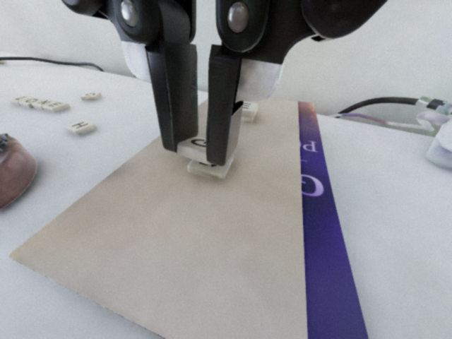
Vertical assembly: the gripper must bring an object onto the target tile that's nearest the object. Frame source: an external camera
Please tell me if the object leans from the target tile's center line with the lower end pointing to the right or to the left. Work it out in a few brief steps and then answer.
Lower end at (201,153)
10 mm back along its center line: (204,132)
If it were straight, that would be at (200,135)
The difference has a component of 3.7 px to the right
At about 2.26 px/mm, that's 3.7 / 2.26 = 1.6 mm
Its upper end leans asin(1.6 / 10) = 9° that way, so its lower end points to the left
So: Left
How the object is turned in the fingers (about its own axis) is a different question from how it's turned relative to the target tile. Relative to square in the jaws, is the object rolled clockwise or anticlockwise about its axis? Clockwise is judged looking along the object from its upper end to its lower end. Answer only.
Clockwise
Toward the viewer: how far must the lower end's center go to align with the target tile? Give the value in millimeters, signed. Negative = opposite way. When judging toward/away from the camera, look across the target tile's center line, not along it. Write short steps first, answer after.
Lower end at (201,153), target tile at (211,159)
Gap along the axis ≈ 5.9 mm
Pushed straight on, it lands at (202,162)
Its miss has a component of 3.3 px toward the viewer
Scale that way ≈ 1.23 px/mm
Offset = 3.3 / 1.23 = 2.7 mm
So: -2.7
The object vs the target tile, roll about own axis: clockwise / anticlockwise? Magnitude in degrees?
Clockwise, 8°
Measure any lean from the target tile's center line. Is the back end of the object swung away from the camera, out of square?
Yes
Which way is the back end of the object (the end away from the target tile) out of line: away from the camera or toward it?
Away from the camera
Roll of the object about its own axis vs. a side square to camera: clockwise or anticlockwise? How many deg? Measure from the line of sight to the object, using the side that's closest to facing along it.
Clockwise, 31°
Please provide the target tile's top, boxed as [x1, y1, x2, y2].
[185, 145, 234, 176]
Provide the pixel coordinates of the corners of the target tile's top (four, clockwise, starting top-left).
(202,145), (234,152), (222,176), (185,166)
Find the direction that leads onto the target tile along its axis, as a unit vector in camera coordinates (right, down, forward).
[-0.04, 0.74, 0.67]
